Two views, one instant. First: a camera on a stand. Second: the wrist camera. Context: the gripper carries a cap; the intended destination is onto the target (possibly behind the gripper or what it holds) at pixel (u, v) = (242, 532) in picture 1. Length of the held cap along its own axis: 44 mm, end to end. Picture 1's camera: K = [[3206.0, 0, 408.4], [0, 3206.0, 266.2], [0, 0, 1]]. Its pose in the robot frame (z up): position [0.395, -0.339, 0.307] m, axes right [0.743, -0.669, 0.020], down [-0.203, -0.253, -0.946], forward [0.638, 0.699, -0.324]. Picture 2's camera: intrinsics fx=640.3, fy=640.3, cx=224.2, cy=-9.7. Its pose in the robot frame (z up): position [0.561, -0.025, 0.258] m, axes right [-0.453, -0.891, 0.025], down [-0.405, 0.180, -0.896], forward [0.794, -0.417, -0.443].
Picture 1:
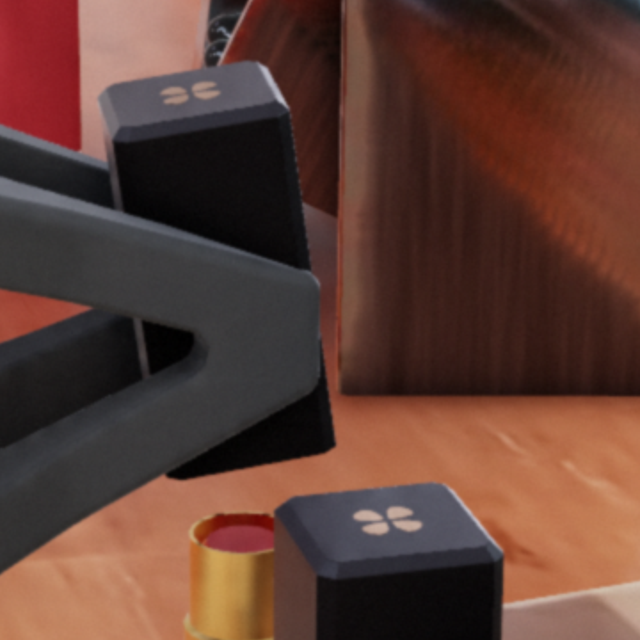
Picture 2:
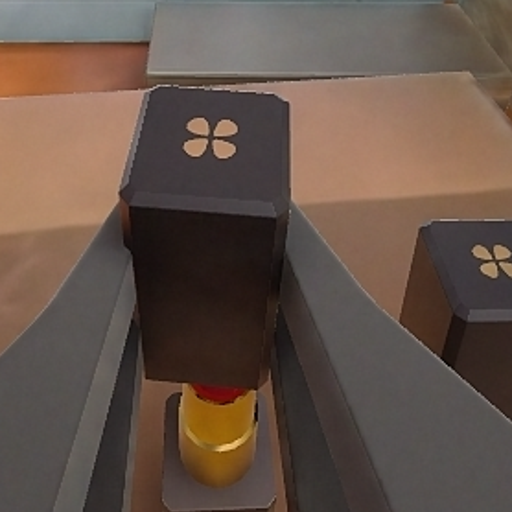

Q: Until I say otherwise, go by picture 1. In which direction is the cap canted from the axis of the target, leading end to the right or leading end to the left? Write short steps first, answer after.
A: Leading end at (241, 434)
30 mm back along its center line: (206, 203)
If it were straight, that would be at (242, 199)
The difference has a component of 35.4 px to the left
At about 8.45 px/mm, that's 35.4 / 8.45 = 4.2 mm
Its rear end leans asin(4.2 / 30) = 8° that way, so its leading end points to the right
Final answer: Right

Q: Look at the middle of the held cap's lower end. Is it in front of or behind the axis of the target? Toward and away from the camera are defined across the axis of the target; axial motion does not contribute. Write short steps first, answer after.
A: Picture 1: leading end at (241, 434), target at (242, 532)
Picture 2: leading end at (207, 319), target at (220, 366)
Let g be the gap along the axis, d the offset away from picture 1's camera, and s the offset to the right in picture 1
s ≈ -0.2 mm
In picture 1 it looks 12.0 mm out along the axis: 0.92 g + 0.4 d = 12.0
In picture 2 it looks -2.4 mm across the axis (right is positive): -0.98 d + 0.19 s = -2.4
Solving: g = 12.0 mm, d = 2.4 mm
Final answer: Behind

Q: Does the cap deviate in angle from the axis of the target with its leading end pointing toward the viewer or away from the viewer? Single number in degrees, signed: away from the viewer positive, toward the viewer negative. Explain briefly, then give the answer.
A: If it were straight, the cap would be seen about 68° from end-on
It's seen about 67° from end-on
Its rear end leans 68 - 67 = 1° toward the viewer, so its leading end points away from the viewer
Final answer: 1

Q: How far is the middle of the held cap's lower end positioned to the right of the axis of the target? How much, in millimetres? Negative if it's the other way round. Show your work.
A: Leading end at (241, 434), target at (242, 532)
Gap along the axis ≈ 12.0 mm
Pushed straight on, it lands at (241, 524)
Its miss has a component of 1.6 px to the left
Scale that way ≈ 8.17 px/mm
Offset = 1.6 / 8.17 = 0.2 mm
Final answer: -0.2

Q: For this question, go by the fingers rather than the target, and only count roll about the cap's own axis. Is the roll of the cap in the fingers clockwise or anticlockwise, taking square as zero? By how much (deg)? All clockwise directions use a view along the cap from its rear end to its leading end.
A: Clockwise, 7°

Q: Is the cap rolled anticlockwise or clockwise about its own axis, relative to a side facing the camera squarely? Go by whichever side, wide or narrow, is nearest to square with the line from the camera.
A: Anticlockwise
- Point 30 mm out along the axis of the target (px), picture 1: (243, 301)
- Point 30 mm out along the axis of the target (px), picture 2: (224, 243)
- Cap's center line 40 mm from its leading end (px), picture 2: (210, 157)
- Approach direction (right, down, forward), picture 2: [-0.03, 0.90, 0.44]
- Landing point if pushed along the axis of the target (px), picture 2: (206, 364)
